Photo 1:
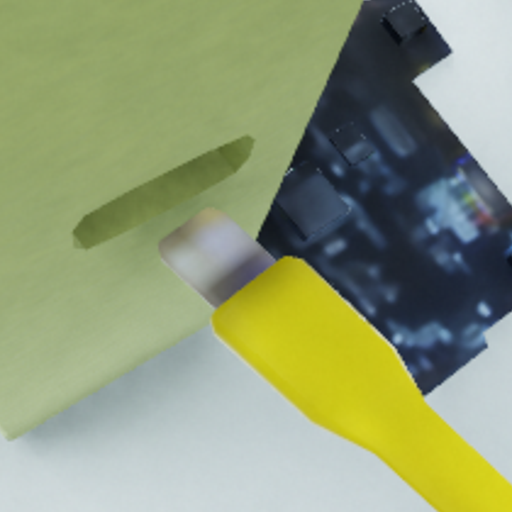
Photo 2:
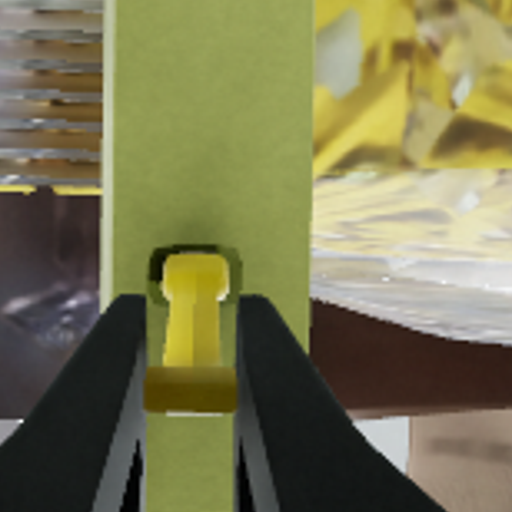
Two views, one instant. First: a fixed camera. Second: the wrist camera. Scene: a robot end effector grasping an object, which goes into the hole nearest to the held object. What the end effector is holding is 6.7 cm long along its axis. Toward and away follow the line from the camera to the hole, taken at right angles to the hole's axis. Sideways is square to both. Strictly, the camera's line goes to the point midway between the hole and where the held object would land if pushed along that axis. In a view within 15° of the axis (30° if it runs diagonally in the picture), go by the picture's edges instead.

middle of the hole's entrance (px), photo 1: (166, 192)
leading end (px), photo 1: (183, 226)
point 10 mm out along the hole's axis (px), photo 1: (250, 296)
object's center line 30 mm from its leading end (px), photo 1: (450, 475)
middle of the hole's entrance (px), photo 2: (195, 276)
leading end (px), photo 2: (196, 257)
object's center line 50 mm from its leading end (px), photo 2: (192, 350)
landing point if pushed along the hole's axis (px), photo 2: (194, 255)
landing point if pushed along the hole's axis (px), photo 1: (166, 204)
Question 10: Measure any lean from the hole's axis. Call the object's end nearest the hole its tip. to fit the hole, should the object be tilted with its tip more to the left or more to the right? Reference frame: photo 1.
right
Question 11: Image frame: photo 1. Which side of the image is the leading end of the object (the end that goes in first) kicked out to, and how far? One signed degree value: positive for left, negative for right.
8°
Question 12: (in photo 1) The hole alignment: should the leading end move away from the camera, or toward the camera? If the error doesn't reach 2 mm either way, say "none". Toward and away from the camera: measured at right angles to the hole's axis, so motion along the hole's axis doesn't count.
toward
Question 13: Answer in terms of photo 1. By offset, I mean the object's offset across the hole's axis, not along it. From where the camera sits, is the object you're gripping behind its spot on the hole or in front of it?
Behind
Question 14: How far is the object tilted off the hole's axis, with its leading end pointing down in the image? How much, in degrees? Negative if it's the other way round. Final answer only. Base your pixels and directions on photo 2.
-5
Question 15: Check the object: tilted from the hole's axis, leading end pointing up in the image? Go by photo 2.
yes
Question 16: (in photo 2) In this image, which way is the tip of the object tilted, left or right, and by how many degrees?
Right, 7 degrees
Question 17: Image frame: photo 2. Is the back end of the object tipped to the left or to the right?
left
